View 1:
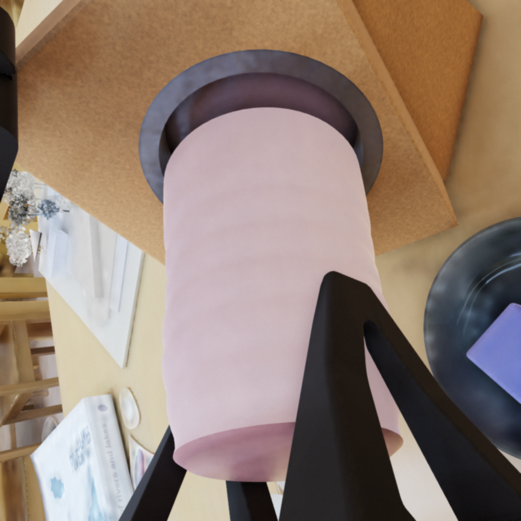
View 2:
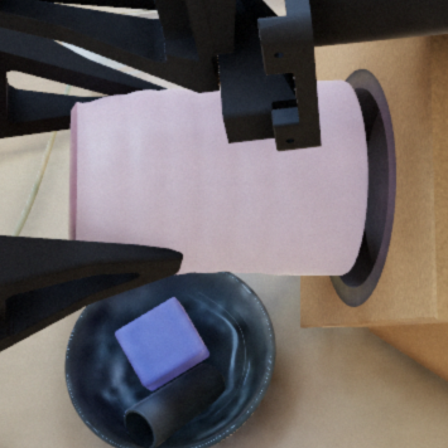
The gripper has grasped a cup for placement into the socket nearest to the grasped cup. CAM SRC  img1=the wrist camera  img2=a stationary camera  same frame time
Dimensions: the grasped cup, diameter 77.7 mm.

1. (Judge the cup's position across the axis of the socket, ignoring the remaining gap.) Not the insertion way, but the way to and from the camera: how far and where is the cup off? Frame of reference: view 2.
8.8 mm too far from the camera
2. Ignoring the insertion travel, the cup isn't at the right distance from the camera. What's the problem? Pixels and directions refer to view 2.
It's too far from the camera.
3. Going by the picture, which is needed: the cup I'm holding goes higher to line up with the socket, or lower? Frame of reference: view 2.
lower
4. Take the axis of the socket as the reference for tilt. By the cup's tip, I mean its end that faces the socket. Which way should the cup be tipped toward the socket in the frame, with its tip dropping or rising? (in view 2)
dropping
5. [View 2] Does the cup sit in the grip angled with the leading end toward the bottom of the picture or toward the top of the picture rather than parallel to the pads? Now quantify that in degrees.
Down, 1°
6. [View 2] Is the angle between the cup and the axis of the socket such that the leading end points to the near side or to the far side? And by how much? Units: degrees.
Near side, 3°
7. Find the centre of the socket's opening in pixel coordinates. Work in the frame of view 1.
[260, 167]
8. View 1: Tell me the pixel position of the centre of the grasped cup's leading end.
[262, 189]
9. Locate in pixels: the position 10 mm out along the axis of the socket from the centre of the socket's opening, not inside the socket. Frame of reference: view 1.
[260, 184]
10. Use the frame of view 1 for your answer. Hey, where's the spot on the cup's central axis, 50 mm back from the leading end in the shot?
[270, 295]
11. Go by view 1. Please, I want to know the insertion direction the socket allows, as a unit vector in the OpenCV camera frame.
[0.00, -0.79, 0.61]
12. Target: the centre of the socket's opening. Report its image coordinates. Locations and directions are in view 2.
[354, 186]
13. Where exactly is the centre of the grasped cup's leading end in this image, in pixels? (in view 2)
[341, 177]
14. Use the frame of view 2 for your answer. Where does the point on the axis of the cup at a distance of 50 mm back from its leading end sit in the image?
[215, 177]
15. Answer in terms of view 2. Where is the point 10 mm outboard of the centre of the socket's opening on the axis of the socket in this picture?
[329, 186]
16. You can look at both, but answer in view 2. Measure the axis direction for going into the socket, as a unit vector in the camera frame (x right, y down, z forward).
[0.93, 0.05, 0.37]
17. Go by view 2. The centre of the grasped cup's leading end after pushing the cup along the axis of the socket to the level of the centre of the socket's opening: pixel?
[347, 177]
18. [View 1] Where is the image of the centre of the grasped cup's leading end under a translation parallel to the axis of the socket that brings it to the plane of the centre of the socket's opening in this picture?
[262, 185]
